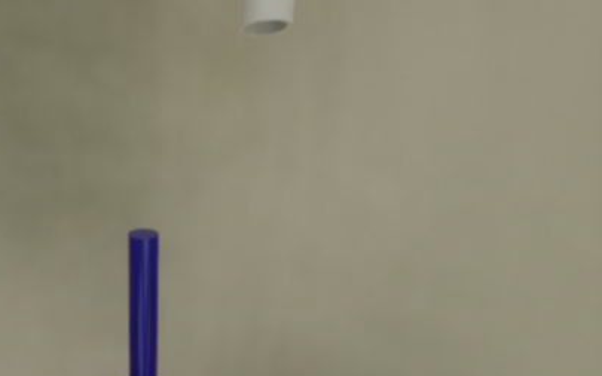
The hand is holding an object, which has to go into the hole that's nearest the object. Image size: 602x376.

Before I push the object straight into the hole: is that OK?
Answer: Not yet. Swing the object's back end 11° closer to the camera, pivoting on its leading end. Shift the object 20.6 mm right and 4.5 mm closer to the camera. Then slide it straight in.
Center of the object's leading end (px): (143, 233)
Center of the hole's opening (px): (265, 28)
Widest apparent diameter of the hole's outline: 45 px
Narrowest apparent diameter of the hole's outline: 13 px
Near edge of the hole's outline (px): (268, 20)
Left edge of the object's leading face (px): (128, 233)
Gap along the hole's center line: 34.1 mm
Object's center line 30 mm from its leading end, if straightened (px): (144, 375)
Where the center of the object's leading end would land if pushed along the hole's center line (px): (141, 44)
